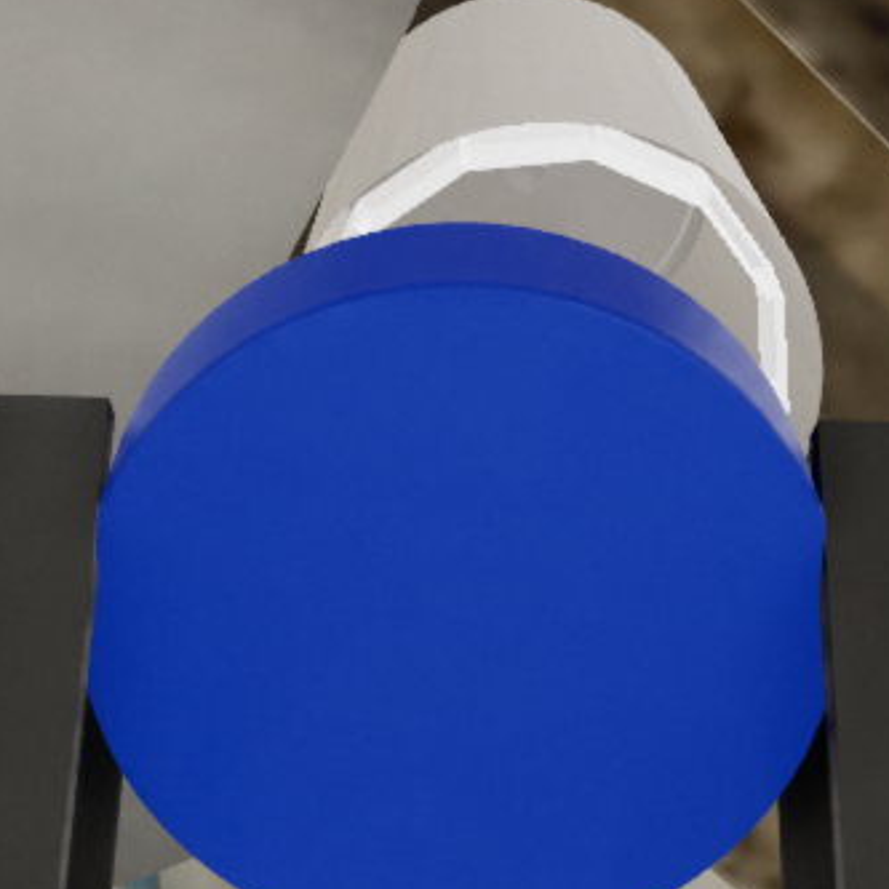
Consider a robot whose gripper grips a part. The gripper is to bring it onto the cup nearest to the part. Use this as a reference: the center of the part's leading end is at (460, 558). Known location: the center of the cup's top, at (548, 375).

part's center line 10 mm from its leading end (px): (460, 640)
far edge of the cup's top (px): (558, 591)
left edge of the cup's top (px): (302, 389)
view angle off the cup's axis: 24.0°
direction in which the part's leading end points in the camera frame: [-0.02, -0.35, 0.94]
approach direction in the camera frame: [-0.02, -0.35, 0.94]
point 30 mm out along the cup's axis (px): (567, 558)
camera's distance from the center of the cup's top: 16.1 cm
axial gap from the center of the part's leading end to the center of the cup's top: 34.4 mm
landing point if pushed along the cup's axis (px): (460, 348)

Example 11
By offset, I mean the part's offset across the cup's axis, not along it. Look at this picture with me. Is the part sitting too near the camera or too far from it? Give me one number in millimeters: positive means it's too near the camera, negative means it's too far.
+2.8 mm

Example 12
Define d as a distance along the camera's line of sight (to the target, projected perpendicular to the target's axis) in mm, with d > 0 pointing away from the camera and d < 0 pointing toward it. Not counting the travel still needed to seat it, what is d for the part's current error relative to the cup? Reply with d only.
-2.8
